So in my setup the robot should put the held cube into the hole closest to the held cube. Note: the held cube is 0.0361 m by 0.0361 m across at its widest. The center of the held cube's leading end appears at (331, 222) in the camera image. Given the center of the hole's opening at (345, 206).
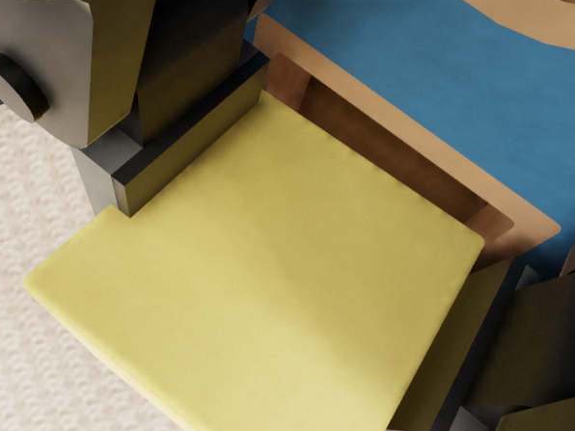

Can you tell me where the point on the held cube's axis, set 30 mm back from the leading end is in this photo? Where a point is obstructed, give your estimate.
(208, 377)
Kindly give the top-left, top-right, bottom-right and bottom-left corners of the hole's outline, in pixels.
(276, 49), (517, 224), (390, 310), (239, 195)
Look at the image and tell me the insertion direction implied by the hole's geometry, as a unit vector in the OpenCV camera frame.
[0.56, -0.66, 0.50]
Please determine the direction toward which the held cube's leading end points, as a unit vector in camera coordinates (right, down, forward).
[0.56, -0.68, 0.47]
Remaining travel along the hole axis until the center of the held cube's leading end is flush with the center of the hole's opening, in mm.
2.6 mm
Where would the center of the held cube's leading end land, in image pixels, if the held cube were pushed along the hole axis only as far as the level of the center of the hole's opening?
(339, 211)
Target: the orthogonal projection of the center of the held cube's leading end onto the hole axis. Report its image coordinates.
(336, 216)
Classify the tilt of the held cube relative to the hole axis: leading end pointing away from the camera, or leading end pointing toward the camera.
Toward
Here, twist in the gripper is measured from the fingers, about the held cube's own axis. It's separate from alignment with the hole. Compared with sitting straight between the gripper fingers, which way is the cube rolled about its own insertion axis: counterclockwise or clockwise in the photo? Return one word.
counterclockwise
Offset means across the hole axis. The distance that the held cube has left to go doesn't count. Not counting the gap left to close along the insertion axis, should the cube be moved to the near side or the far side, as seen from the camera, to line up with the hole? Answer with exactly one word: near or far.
near
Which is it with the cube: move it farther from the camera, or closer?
Move it closer to the camera, 2.1 mm.
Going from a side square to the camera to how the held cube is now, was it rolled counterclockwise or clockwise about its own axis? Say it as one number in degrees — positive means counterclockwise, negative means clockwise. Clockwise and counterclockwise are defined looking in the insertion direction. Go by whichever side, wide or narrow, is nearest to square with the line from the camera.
6
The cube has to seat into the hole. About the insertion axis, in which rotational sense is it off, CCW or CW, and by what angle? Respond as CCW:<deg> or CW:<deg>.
CCW:3
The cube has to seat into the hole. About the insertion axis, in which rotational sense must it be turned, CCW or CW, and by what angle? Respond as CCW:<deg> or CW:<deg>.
CW:3
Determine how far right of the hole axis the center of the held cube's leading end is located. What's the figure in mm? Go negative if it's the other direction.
-0.1
